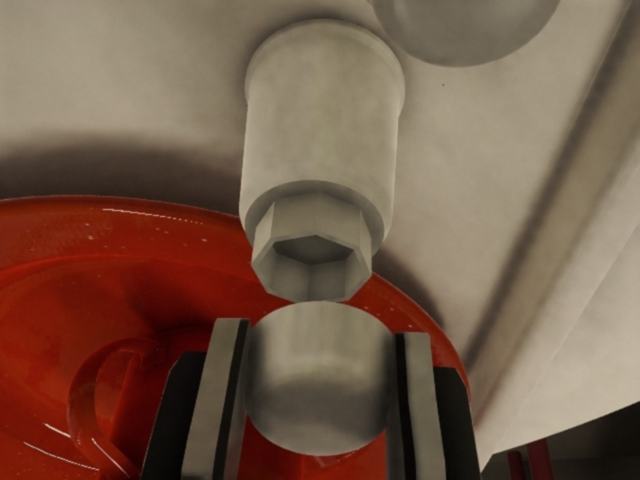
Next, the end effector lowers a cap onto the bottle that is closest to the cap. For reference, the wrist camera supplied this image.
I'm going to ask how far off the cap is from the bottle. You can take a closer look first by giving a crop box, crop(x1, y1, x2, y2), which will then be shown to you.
crop(180, 150, 510, 480)
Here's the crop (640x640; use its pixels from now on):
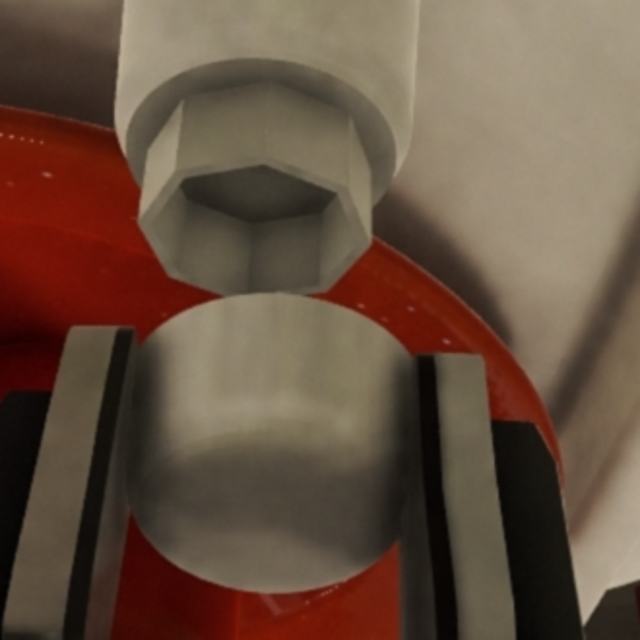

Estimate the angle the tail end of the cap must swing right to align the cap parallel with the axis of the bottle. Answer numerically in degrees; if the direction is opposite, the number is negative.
0

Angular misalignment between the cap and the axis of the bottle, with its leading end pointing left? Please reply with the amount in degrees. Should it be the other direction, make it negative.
0

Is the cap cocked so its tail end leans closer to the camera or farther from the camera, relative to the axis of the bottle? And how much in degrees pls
9 deg closer

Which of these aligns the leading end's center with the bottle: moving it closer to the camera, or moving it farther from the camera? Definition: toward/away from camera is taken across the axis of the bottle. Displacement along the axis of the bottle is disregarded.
Closer

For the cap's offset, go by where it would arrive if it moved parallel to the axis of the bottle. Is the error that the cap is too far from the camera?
Yes
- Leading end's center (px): [274, 400]
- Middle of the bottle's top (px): [254, 234]
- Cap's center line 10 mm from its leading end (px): [270, 475]
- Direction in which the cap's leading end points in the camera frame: [0.04, -0.63, 0.77]
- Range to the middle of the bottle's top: 15.4 cm
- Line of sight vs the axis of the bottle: 51 deg
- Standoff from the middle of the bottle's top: 18 mm
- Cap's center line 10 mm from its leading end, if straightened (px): [269, 483]
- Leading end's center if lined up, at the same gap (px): [245, 365]
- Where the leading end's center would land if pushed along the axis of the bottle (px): [281, 270]
